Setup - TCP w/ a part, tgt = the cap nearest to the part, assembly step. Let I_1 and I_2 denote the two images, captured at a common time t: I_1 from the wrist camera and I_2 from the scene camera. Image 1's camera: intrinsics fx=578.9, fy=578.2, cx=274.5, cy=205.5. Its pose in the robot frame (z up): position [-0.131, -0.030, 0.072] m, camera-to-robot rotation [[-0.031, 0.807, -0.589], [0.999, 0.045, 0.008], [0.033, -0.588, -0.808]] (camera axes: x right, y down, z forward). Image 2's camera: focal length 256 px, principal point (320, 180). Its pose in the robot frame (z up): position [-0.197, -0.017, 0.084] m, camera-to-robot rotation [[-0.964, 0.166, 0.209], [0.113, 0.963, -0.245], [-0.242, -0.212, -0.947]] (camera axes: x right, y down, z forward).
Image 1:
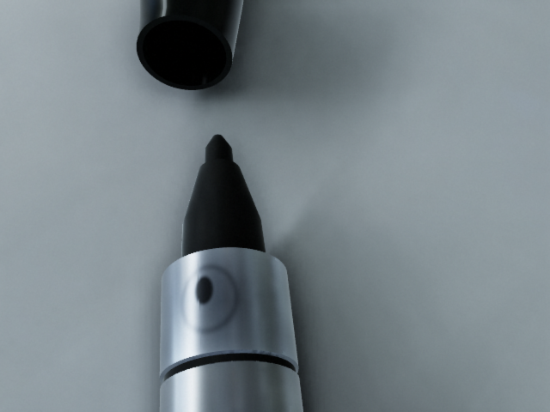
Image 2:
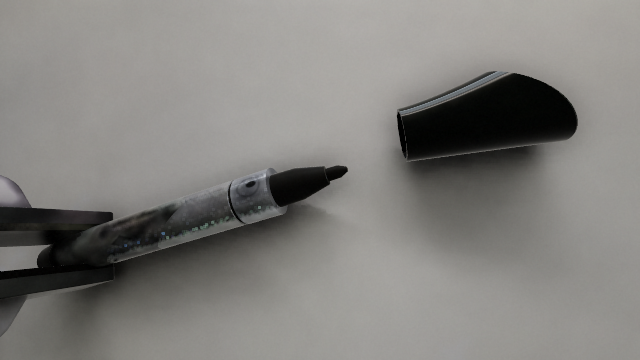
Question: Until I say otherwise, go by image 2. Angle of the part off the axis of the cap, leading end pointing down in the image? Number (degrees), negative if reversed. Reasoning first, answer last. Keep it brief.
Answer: Leading end at (348, 168)
50 mm back along its center line: (208, 212)
If it were straight, that would be at (206, 194)
The difference has a component of 17.4 px down in the image
At about 2.89 px/mm, that's 17.4 / 2.89 = 6.0 mm
Its rear end leans asin(6.0 / 50) = 7° that way, so its leading end points up in the image
Answer: -7
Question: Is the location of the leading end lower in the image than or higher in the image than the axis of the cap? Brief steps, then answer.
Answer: Leading end at (348, 168), cap at (401, 135)
Gap along the axis ≈ 17.2 mm
Pushed straight in, it lands at (406, 157)
Its miss has a component of 22.8 px down in the image
Scale that way ≈ 3.43 px/mm
Offset = 22.8 / 3.43 = 6.6 mm
Answer: lower
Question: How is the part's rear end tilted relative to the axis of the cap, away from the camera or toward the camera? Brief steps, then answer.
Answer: Leading end at (348, 168)
50 mm back along its center line: (208, 212)
If it were straight, that would be at (206, 194)
The difference has a component of 3.8 px toward the camera
At about 1.93 px/mm, that's 3.8 / 1.93 = 2.0 mm
Its rear end leans asin(2.0 / 50) = 2° that way, so its leading end points away from the camera
Answer: toward
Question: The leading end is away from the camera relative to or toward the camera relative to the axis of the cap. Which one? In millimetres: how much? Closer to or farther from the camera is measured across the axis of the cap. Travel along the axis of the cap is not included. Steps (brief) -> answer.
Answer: Image 2: leading end at (348, 168), cap at (401, 135)
Image 1: leading end at (217, 136), cap at (184, 54)
Let g be the gap along the axis, d the offset away from image 2's camera, and s the offset downward in image 2
s ≈ 6.7 mm
In image 2 it looks 16.9 mm out along the axis: 0.99 g + 0.11 d = 16.9
In image 1 it looks 10.4 mm out along the axis: 0.66 g + 0.75 d + 0.07 s = 10.4
Solving: g = 17.3 mm, d = -2.0 mm
Answer: toward, 2.0 mm
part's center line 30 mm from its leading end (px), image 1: (227, 326)
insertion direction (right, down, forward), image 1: [0.03, -0.82, 0.58]
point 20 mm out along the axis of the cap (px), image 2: (335, 148)
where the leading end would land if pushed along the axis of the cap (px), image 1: (226, 58)
